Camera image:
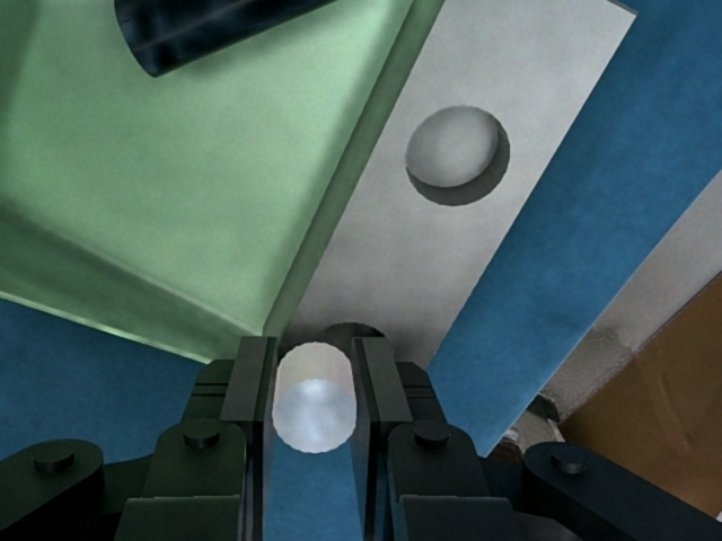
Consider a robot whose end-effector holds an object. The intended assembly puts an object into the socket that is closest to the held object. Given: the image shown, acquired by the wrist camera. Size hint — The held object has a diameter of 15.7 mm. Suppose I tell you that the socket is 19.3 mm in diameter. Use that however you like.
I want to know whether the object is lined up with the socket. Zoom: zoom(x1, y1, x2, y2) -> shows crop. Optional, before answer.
zoom(220, 261, 500, 541)
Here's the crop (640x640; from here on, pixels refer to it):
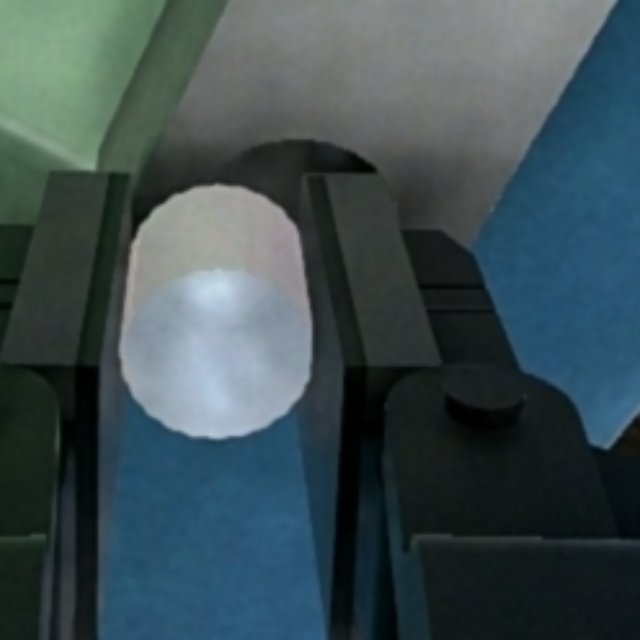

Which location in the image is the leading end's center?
[218, 264]

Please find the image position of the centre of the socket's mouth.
[294, 228]

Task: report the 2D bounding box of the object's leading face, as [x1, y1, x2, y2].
[128, 182, 307, 344]

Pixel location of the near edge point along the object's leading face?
[213, 183]

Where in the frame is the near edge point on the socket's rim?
[291, 138]

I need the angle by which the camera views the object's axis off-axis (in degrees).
26°

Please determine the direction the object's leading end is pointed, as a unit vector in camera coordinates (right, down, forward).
[-0.06, -0.31, 0.95]

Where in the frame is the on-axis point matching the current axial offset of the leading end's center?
[297, 264]

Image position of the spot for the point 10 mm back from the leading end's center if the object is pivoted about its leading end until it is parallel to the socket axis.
[218, 336]

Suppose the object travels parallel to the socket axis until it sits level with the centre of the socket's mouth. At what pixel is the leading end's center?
[217, 228]

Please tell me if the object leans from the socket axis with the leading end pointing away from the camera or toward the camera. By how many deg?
away, 10°

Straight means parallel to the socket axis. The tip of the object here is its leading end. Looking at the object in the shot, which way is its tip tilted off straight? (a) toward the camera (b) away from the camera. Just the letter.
b
